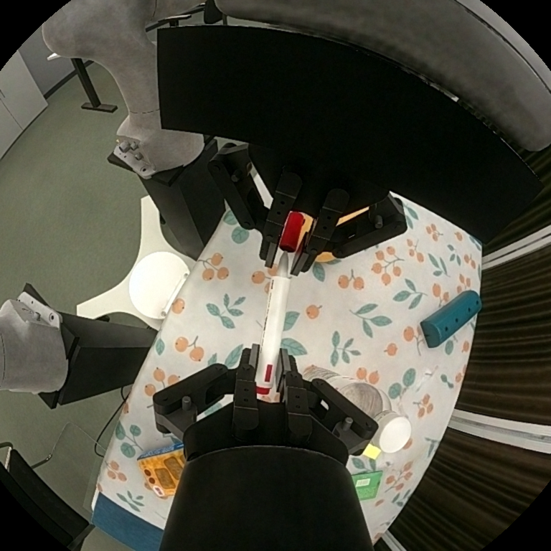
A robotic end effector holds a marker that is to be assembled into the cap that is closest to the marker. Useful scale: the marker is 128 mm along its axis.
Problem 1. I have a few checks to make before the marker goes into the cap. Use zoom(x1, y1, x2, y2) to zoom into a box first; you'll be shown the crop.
zoom(240, 200, 340, 300)
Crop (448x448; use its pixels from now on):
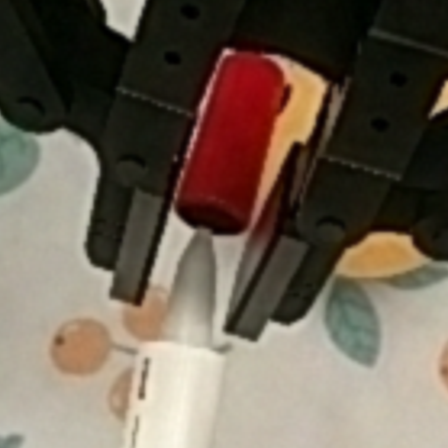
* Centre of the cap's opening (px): [210, 220]
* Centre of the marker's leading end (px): [203, 229]
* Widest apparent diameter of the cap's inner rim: 67 px
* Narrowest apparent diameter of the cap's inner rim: 26 px
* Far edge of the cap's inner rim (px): [206, 232]
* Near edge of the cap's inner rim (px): [214, 207]
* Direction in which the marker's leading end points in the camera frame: [0.16, -0.96, 0.22]
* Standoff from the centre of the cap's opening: 2.5 mm
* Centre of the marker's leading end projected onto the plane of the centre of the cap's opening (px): [206, 218]
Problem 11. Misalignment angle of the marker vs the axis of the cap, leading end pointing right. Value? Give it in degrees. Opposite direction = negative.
-6
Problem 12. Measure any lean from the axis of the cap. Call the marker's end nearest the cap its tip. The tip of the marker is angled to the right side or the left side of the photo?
It is angled to the left side.
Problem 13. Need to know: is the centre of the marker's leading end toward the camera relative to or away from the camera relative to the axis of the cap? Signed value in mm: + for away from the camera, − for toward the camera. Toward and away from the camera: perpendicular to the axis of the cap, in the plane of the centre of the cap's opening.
-0.5
